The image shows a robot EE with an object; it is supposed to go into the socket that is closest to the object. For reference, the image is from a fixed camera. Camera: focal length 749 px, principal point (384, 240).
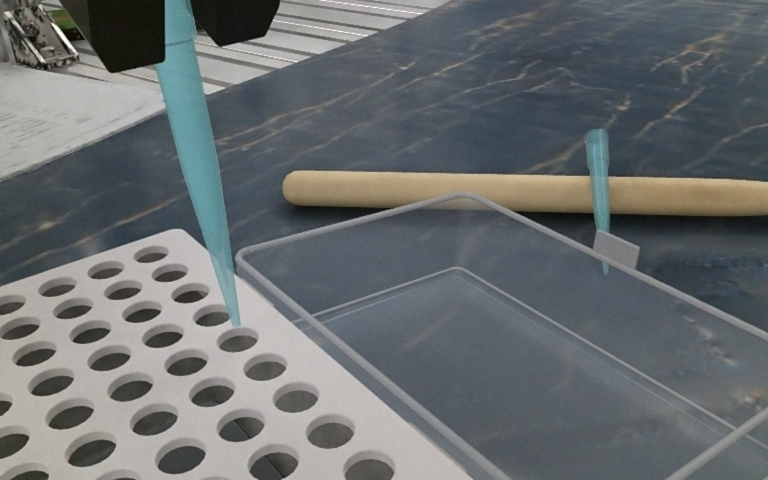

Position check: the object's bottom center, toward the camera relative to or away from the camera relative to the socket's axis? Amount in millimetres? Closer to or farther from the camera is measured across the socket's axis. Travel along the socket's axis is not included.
0 mm
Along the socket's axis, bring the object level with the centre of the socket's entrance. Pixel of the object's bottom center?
(238, 338)
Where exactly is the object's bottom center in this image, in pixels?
(236, 325)
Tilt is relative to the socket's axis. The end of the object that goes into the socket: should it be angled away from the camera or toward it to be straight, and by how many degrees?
Away from the camera, 7°
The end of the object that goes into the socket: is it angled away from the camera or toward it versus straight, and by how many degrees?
Toward the camera, 7°
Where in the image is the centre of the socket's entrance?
(237, 339)
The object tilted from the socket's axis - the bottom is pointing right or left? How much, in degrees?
4 degrees right
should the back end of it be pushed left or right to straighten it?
right
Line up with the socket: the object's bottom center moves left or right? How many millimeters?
0 mm
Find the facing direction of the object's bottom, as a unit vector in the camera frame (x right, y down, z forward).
[0.12, 0.91, 0.40]
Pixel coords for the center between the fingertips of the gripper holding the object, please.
(170, 36)
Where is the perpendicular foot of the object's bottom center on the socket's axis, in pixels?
(235, 326)
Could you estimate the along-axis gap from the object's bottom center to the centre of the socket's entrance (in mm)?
3
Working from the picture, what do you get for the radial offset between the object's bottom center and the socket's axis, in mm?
0
